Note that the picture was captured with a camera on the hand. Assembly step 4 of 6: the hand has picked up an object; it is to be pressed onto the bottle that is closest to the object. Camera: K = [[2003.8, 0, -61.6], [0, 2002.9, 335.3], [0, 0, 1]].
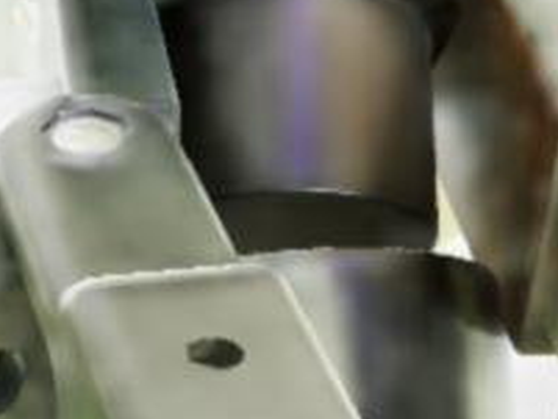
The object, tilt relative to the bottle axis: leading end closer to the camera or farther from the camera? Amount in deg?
7 degrees closer
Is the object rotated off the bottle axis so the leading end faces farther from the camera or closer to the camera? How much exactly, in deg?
7 degrees closer
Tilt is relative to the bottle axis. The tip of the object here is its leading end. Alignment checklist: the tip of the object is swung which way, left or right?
left
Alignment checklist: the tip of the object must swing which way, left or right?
right
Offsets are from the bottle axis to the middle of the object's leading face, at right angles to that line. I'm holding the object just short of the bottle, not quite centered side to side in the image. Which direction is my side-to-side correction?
Leftward.
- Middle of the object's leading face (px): [307, 290]
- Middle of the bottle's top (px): [280, 249]
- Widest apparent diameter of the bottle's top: 312 px
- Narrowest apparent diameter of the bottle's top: 109 px
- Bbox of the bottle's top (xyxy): [126, 191, 438, 300]
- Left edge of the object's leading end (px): [117, 301]
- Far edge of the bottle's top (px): [282, 301]
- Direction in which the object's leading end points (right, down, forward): [-0.02, -0.98, 0.20]
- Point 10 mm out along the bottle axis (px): [282, 369]
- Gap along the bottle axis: 3.5 mm
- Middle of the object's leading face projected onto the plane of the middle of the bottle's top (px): [306, 248]
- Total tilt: 7 degrees
